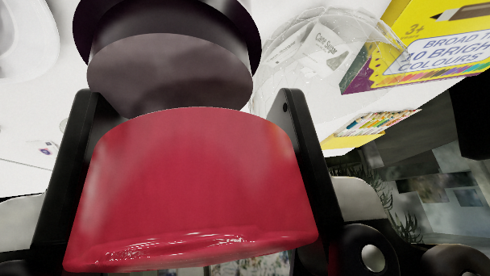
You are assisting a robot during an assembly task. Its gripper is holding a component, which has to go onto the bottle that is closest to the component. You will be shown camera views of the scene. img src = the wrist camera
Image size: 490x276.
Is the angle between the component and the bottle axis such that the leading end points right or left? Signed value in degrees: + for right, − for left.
1.6
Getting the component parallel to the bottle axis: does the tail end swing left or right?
Right
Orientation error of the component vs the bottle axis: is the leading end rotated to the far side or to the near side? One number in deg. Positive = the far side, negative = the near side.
11.0
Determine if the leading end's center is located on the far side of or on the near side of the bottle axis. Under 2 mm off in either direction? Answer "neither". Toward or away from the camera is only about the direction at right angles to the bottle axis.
Far side
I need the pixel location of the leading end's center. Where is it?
(200, 166)
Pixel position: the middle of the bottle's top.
(178, 96)
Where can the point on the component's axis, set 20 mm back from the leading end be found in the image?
(203, 249)
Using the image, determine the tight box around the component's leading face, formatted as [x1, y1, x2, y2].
[94, 105, 291, 195]
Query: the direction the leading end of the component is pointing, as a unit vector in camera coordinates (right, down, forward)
[-0.11, -0.83, 0.54]
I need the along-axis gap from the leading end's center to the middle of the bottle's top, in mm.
19 mm
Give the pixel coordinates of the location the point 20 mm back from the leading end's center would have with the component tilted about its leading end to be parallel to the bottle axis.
(204, 249)
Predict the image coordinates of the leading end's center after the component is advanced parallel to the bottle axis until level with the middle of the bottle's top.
(197, 106)
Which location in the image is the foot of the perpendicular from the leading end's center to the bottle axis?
(178, 162)
